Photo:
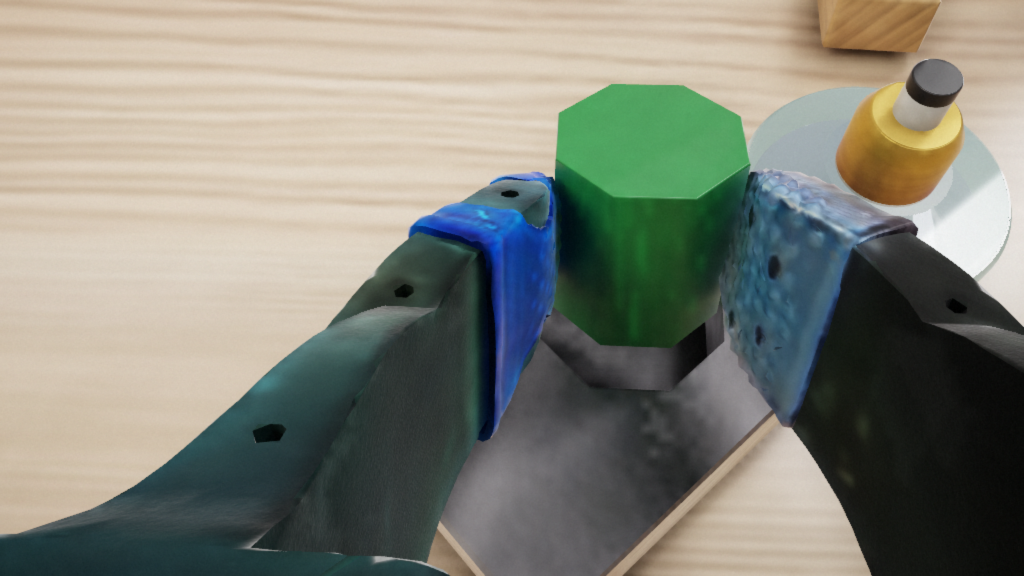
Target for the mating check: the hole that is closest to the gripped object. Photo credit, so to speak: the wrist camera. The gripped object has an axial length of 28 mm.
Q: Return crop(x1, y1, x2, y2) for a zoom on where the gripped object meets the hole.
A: crop(400, 30, 870, 500)
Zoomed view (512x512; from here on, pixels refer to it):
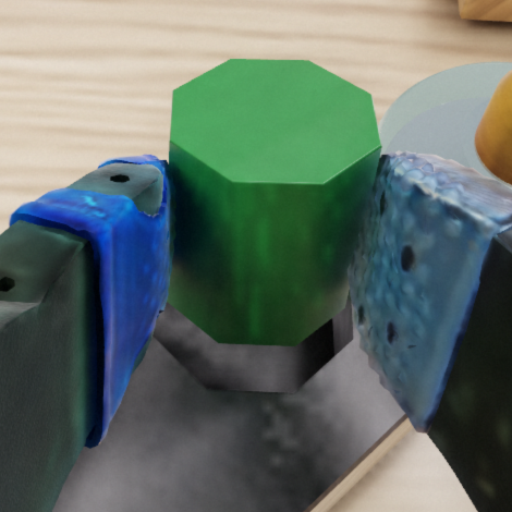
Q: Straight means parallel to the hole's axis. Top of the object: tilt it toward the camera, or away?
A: Toward
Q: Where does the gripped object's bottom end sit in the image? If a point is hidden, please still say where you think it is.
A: x=254, y=279
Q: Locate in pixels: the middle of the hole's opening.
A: x=249, y=297
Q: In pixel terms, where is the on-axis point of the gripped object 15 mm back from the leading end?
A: x=263, y=198
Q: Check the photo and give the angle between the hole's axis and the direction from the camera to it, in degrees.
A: 28
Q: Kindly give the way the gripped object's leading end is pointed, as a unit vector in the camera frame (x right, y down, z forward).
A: [0.03, 0.68, 0.73]
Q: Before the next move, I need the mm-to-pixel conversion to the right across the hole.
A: 7.0
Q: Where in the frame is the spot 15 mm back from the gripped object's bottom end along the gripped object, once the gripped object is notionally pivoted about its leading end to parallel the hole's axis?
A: x=264, y=222
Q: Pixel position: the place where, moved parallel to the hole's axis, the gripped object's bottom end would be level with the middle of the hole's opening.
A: x=251, y=296
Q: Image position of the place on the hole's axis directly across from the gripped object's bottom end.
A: x=252, y=279
